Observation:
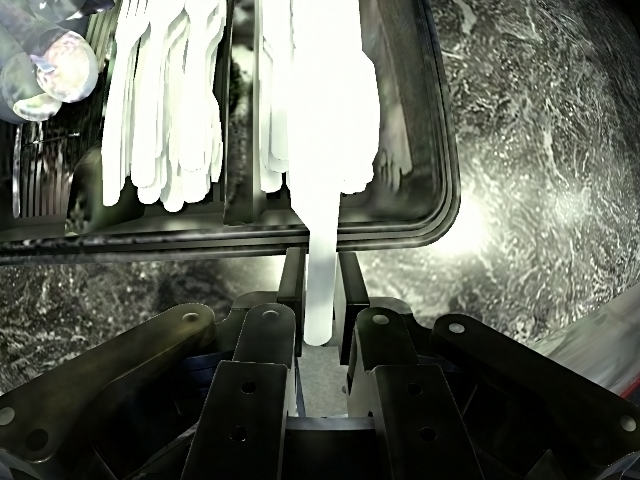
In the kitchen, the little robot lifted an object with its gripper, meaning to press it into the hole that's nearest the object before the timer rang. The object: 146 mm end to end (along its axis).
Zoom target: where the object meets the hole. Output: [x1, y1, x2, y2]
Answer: [260, 250, 400, 390]
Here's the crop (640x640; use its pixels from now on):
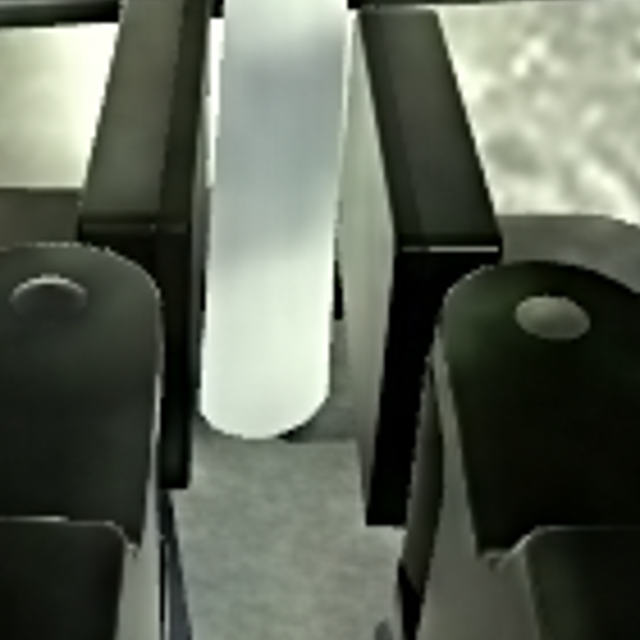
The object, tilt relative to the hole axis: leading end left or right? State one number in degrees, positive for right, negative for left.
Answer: +0.6
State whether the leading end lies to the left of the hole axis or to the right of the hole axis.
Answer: left
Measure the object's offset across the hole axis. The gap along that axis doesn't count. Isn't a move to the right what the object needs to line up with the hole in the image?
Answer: Yes
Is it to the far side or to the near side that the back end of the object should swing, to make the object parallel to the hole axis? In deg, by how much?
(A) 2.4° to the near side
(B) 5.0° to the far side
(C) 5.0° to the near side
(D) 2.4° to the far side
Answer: B
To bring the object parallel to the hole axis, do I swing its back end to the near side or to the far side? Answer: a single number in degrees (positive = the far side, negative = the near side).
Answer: +5.0
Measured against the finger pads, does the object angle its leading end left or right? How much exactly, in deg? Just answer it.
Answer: right, 1.5°
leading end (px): (264, 431)
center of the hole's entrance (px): (346, 423)
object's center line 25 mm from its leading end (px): (265, 285)
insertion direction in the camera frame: [-0.03, 0.83, 0.56]
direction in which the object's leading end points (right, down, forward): [-0.01, 0.77, 0.63]
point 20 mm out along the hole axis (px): (358, 296)
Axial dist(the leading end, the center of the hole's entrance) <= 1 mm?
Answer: yes
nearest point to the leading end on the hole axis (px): (346, 420)
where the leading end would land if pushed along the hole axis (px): (264, 434)
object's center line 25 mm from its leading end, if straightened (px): (270, 268)
